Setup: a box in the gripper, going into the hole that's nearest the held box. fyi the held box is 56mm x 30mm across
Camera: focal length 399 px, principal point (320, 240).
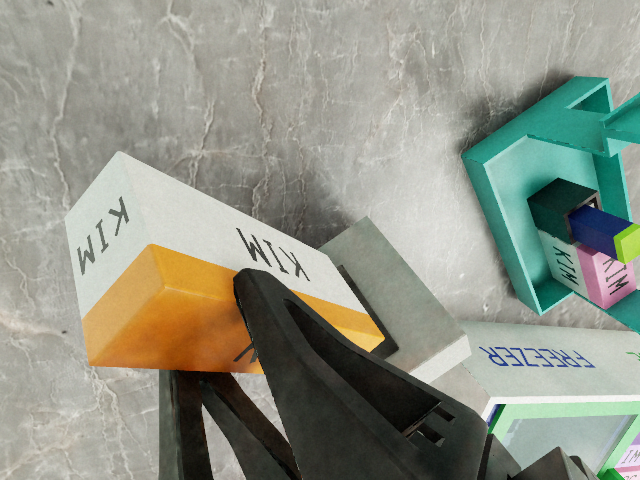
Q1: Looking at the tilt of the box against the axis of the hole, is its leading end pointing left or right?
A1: Right

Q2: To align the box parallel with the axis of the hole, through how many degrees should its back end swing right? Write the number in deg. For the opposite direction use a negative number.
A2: 12

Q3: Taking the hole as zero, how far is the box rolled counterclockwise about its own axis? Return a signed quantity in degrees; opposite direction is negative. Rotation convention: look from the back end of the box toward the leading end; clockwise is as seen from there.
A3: 1

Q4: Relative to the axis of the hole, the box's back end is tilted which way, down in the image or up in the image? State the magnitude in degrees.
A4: 11° down

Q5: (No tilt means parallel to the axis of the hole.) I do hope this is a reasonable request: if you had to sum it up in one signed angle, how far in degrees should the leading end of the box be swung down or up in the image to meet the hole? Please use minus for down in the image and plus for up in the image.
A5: -11°
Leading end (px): (333, 312)
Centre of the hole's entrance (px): (341, 320)
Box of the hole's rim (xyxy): [292, 263, 400, 389]
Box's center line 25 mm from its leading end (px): (304, 304)
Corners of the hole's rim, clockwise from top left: (292, 297), (341, 263), (400, 349), (341, 389)
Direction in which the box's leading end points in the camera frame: [0.54, 0.29, 0.79]
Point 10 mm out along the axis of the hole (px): (335, 313)
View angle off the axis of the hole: 28°
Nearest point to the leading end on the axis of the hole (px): (333, 312)
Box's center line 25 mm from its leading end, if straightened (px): (314, 292)
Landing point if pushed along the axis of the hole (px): (340, 321)
